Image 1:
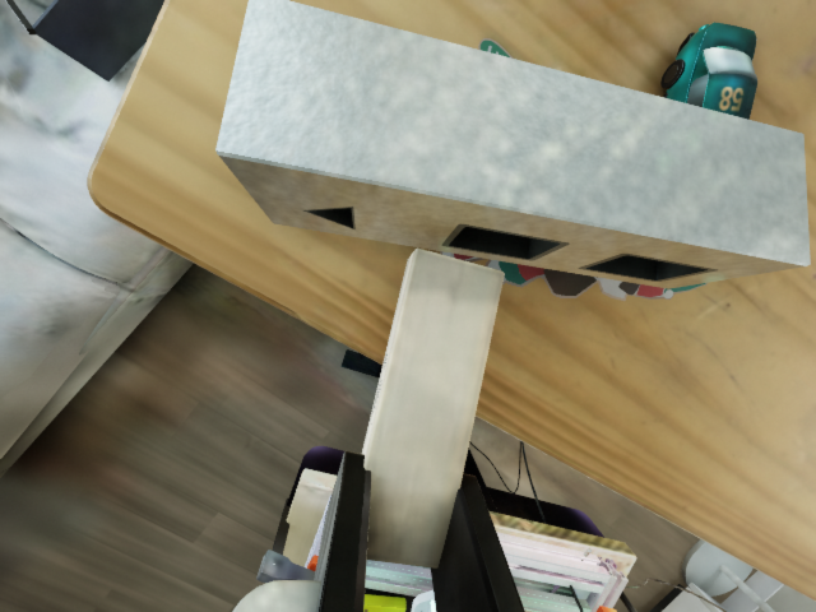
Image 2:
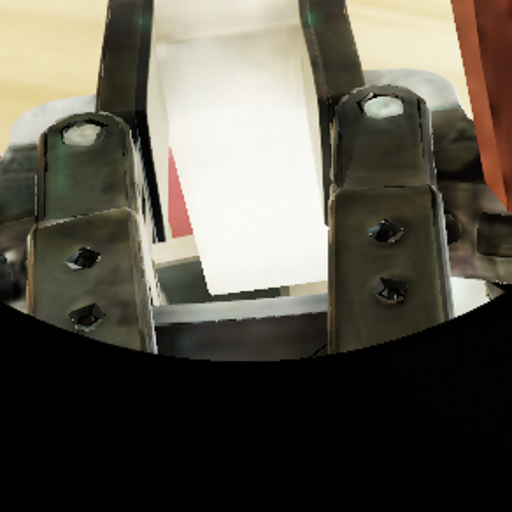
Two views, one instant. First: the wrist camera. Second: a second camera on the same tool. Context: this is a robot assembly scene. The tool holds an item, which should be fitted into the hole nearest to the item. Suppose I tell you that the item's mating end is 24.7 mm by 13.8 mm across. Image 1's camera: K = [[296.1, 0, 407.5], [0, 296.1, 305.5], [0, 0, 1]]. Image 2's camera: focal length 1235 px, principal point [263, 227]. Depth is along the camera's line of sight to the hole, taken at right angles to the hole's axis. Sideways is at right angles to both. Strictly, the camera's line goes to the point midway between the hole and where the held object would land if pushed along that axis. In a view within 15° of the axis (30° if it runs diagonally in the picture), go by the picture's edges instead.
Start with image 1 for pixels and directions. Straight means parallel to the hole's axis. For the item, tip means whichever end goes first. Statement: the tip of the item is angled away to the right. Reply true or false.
true

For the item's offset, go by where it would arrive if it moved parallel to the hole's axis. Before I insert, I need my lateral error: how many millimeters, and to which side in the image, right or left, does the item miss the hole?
12 mm, left

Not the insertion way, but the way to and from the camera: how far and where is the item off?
4 mm too close to the camera

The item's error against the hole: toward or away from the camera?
Toward

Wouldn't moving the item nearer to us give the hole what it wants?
No
